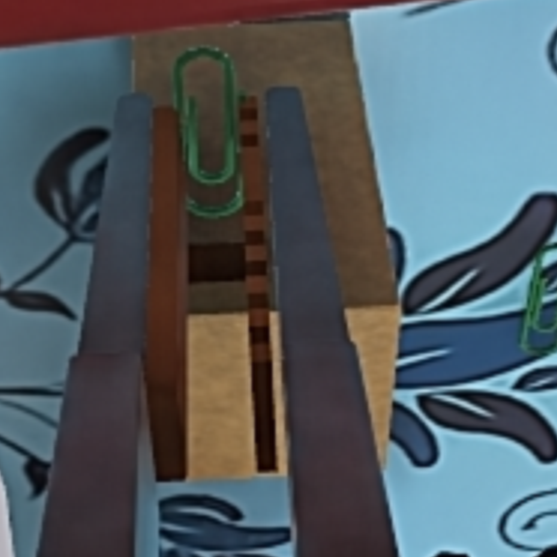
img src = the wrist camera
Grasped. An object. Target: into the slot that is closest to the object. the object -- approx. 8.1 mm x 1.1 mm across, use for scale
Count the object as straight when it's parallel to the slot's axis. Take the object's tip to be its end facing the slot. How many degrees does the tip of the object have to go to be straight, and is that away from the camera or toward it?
3.8°, toward the camera

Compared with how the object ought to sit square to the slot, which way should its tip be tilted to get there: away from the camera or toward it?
Toward it

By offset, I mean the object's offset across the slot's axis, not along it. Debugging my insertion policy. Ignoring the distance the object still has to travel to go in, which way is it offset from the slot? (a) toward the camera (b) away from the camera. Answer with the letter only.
b

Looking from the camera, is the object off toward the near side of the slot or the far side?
Far side
